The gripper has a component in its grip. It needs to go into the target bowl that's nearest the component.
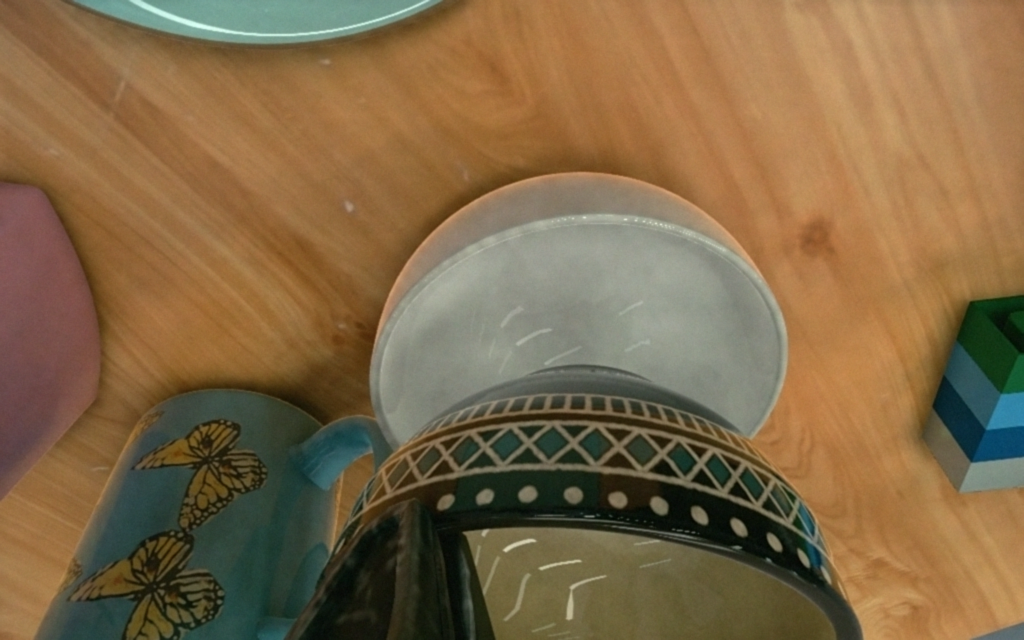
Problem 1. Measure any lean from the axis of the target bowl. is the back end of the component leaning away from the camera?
yes
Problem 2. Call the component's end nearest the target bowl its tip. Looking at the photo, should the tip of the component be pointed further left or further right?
It should be pointed further left.
